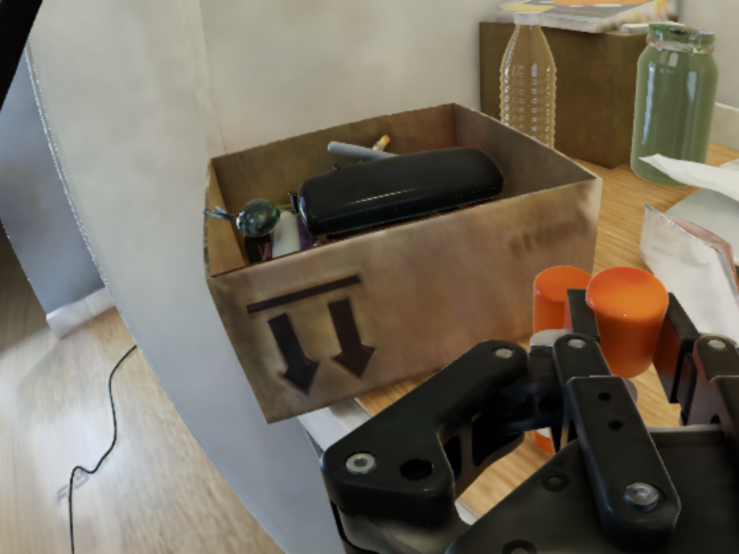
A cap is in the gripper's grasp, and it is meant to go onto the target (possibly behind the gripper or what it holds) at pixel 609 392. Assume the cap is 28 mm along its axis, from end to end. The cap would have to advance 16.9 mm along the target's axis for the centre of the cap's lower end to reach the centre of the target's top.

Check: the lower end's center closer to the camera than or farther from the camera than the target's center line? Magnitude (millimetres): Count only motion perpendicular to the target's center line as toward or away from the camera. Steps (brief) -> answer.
Lower end at (616,350), target at (609,392)
Gap along the axis ≈ 16.9 mm
Pushed straight on, it lands at (610,383)
Its miss has a component of 9.4 px farther from the camera
Scale that way ≈ 1.99 px/mm
Offset = 9.4 / 1.99 = 4.7 mm
Answer: Farther, 4.7 mm
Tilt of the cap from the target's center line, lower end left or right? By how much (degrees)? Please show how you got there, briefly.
Lower end at (616,350)
20 mm back along its center line: (625,308)
If it were straight, that would be at (624,305)
The difference has a component of 1.9 px right
At about 3.09 px/mm, that's 1.9 / 3.09 = 0.6 mm
Its tail end leans asin(0.6 / 20) = 2° that way, so its lower end points left
Answer: Left, 2°
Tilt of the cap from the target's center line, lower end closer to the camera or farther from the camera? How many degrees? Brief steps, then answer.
If it were straight, the cap would be seen about 47° from end-on
It's seen about 43° from end-on
Its tail end leans 47 - 43 = 4° closer to the camera, so its lower end points farther from the camera
Answer: Farther, 4°
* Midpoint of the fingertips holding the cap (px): (617,316)
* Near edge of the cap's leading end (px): (611,379)
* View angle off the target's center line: 42°
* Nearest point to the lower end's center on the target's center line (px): (615,359)
